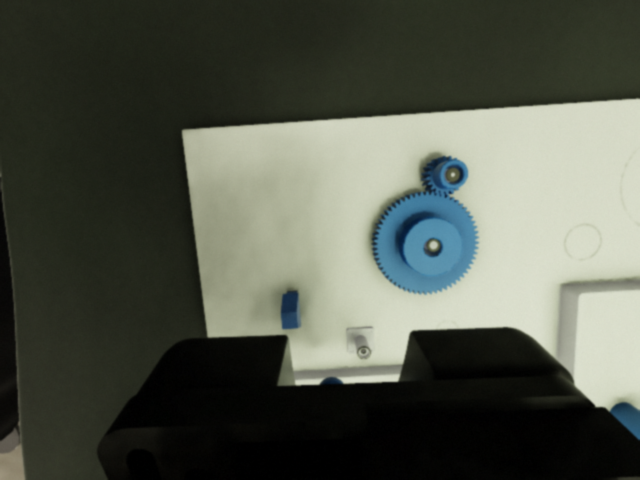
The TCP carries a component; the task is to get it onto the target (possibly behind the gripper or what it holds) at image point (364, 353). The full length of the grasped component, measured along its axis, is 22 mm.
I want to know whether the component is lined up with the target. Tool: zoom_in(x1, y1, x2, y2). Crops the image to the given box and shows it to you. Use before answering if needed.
zoom_in(270, 320, 390, 440)
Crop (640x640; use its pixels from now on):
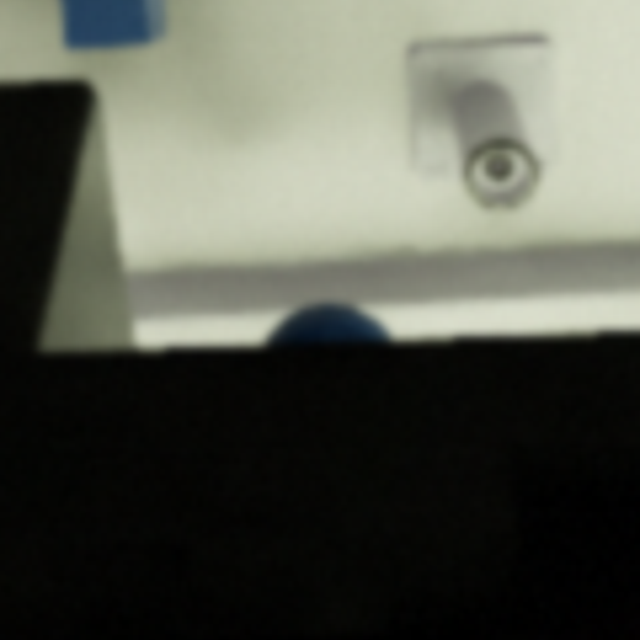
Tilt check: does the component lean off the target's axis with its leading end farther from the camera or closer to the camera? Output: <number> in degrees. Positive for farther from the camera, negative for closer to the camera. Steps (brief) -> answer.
Leading end at (329, 373)
10 mm back along its center line: (334, 435)
If it were straight, that would be at (333, 444)
The difference has a component of 8.3 px closer to the camera
At about 9.93 px/mm, that's 8.3 / 9.93 = 0.8 mm
Its back end leans asin(0.8 / 10) = 5° that way, so its leading end points farther from the camera
Answer: 5
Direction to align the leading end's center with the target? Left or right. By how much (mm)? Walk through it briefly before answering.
Leading end at (329, 373), target at (502, 177)
Gap along the axis ≈ 23.9 mm
Pushed straight on, it lands at (321, 235)
Its miss has a component of 187.7 px left
Scale that way ≈ 8.81 px/mm
Offset = 187.7 / 8.81 = 21.3 mm
Answer: Right, 21.3 mm
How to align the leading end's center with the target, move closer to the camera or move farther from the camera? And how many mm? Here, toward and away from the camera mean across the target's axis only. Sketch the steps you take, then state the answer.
Leading end at (329, 373), target at (502, 177)
Gap along the axis ≈ 23.9 mm
Pushed straight on, it lands at (321, 235)
Its miss has a component of 30.7 px farther from the camera
Scale that way ≈ 8.21 px/mm
Offset = 30.7 / 8.21 = 3.7 mm
Answer: Closer, 3.7 mm
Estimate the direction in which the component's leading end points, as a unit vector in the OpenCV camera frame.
[-0.01, -0.05, 1.00]
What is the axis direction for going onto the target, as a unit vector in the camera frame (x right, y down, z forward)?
[0.00, -0.14, 0.99]
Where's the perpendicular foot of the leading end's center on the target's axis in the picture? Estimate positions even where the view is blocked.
(538, 306)
